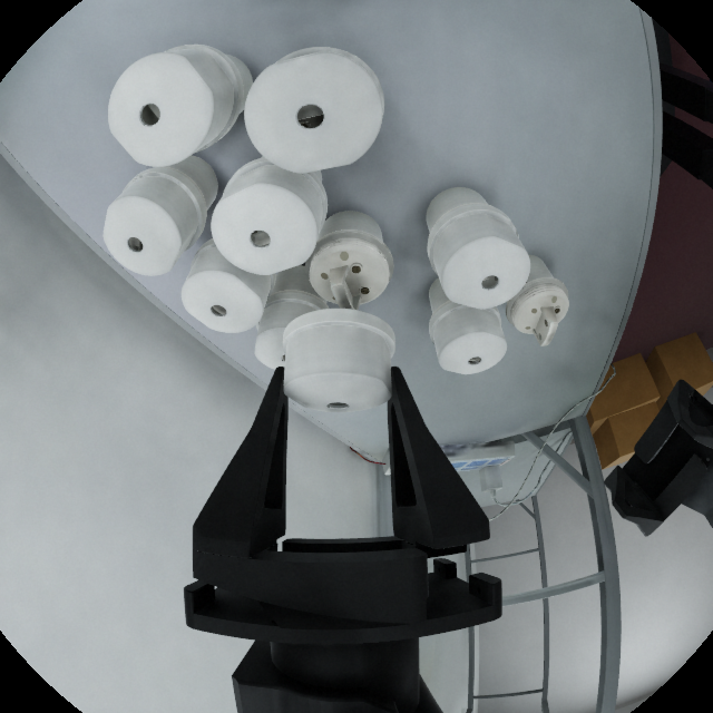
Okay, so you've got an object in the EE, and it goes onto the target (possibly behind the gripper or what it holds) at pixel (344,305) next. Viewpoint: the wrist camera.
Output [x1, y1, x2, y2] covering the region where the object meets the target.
[260, 280, 450, 470]
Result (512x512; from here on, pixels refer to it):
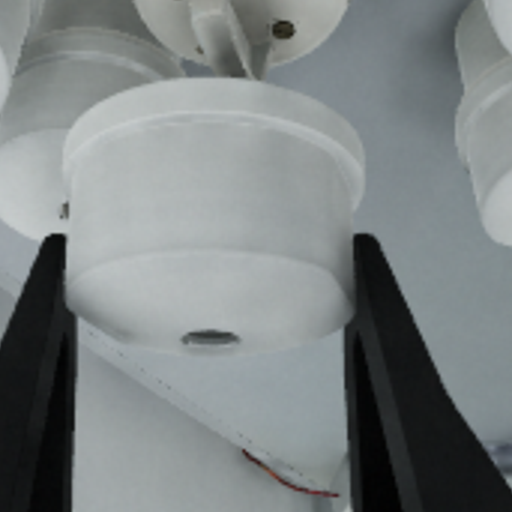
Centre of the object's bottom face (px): (213, 162)
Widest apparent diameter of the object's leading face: 299 px
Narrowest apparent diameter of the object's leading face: 151 px
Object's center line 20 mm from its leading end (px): (211, 272)
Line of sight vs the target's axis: 45.0°
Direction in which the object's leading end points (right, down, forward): [-0.01, -0.89, 0.45]
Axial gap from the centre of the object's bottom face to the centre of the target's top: 20 mm
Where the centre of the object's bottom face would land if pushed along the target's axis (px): (216, 77)
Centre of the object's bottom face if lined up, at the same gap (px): (226, 154)

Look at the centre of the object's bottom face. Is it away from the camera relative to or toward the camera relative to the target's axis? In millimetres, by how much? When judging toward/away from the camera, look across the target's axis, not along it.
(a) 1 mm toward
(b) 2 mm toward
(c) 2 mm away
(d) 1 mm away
c

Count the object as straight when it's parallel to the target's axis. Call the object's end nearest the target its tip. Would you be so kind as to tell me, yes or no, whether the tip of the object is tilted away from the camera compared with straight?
No

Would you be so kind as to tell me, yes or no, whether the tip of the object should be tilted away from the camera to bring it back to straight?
Yes

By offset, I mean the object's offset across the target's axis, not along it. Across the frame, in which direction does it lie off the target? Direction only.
left

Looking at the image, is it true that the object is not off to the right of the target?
Yes
